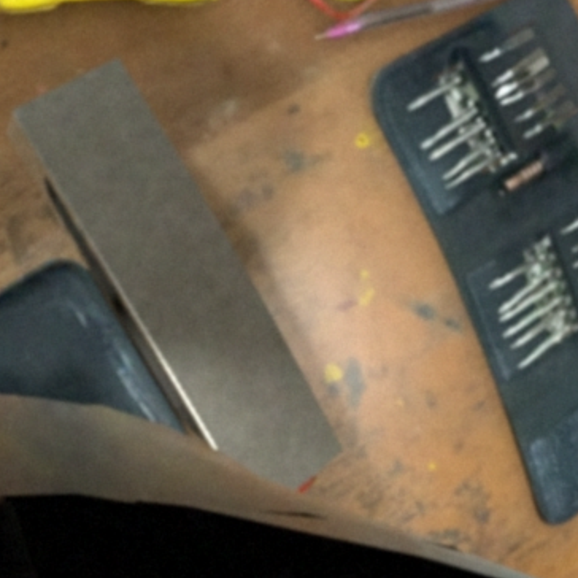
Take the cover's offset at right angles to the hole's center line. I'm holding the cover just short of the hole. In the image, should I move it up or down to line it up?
up
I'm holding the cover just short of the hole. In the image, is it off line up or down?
down
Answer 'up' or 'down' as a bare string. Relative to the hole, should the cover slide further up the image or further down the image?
up
